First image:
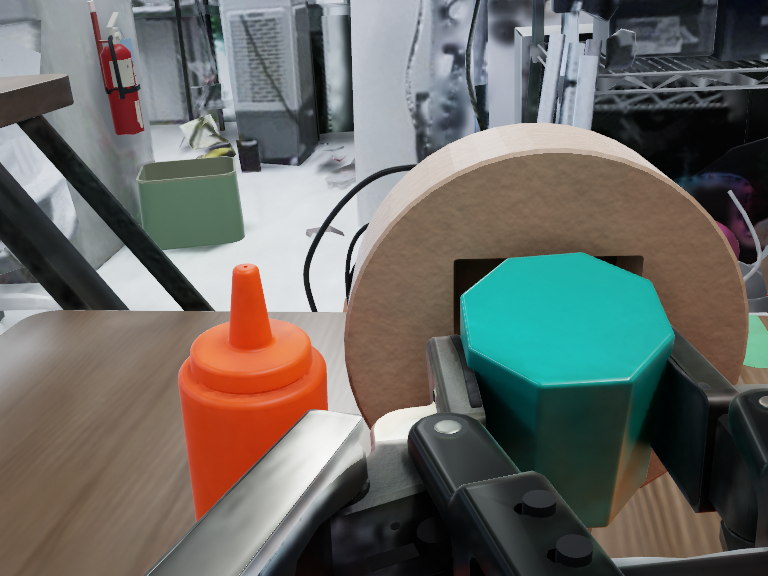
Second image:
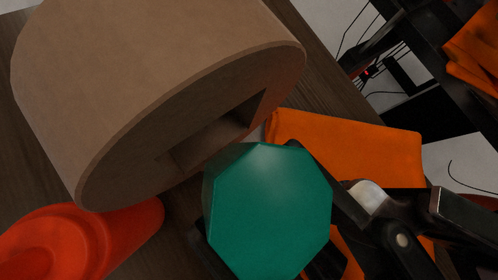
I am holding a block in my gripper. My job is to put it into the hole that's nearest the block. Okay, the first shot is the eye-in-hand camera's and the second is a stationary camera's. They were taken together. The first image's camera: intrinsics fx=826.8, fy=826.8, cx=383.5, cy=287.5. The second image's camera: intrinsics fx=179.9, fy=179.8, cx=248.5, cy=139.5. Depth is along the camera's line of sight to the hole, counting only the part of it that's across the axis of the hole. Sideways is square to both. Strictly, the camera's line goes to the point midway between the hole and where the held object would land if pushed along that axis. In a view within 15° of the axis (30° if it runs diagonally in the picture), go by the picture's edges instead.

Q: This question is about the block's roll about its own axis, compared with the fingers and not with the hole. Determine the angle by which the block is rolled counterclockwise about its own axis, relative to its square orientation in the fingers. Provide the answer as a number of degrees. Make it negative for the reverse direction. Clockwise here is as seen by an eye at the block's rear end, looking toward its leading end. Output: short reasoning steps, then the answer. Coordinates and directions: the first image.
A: Across its leading end, its midline runs from [497, 332] to [581, 325]
Square in the fingers, that would run from [497, 331] to [581, 325]
So it's rolled about 0°
So: 0
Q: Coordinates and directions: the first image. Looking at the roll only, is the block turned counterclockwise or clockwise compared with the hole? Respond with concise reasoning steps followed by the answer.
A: Across its leading end, its midline runs from [497, 332] to [581, 325]
Matched to the hole, that would run from [497, 331] to [581, 326]
So it's rolled about 2° counterclockwise
So: counterclockwise
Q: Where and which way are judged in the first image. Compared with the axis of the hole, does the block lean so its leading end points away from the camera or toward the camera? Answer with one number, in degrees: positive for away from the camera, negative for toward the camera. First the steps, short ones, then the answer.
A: Leading end at [539, 328]
30 mm back along its center line: [571, 431]
If it were straight, that would be at [563, 395]
The difference has a component of 40.4 px away from the camera
At about 4.7 px/mm, that's 40.4 / 4.7 = 8.6 mm
Its rear end leans asin(8.6 / 30) = 17° that way, so its leading end points toward the camera
So: -17
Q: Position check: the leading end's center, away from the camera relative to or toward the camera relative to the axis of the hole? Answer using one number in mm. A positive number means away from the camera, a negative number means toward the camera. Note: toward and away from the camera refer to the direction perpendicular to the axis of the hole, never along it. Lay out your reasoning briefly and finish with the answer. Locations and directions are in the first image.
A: The first image: leading end at [539, 328], hole at [544, 348]
The second image: leading end at [224, 155], hole at [217, 139]
Let g be the gap along the axis, d the offset away from the first image's camera, and s the offset to the right in the first image
s ≈ 0.4 mm
In the first image it looks -4.3 mm out along the axis: 0.45 g + 0.89 d = -4.3
In the second image it looks 6.4 mm out along the axis: 0.97 g + 0.23 d - 0.05 s = 6.4
Solving: g = 8.8 mm, d = -9.3 mm
So: -9.3
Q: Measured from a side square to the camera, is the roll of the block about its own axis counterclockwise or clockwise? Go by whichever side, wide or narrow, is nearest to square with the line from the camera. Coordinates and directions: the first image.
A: clockwise
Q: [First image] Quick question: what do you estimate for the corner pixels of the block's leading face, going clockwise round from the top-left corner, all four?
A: [499, 257], [589, 250], [574, 391], [495, 397]
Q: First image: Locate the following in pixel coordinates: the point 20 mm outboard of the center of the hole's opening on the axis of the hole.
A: [559, 389]
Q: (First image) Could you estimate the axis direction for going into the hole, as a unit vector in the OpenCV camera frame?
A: [0.03, -0.36, 0.93]
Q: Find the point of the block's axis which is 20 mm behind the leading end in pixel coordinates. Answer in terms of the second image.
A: [256, 195]
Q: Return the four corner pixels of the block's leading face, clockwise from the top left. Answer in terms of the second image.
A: [202, 165], [232, 141], [263, 138], [209, 183]
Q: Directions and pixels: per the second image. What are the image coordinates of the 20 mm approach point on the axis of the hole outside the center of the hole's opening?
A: [246, 177]
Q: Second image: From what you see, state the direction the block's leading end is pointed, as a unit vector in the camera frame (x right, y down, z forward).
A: [-0.60, -0.79, -0.16]
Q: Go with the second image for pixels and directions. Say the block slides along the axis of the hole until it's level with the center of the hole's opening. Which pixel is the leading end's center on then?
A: [210, 136]
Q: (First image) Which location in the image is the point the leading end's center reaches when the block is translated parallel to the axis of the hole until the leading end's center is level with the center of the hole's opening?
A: [533, 313]
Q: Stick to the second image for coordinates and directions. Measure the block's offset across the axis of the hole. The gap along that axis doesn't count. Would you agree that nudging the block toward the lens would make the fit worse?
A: Yes
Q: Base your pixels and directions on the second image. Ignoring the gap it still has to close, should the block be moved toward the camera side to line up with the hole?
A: No
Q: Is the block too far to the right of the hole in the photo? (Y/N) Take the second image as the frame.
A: N
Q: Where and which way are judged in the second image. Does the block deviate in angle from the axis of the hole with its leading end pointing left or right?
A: left
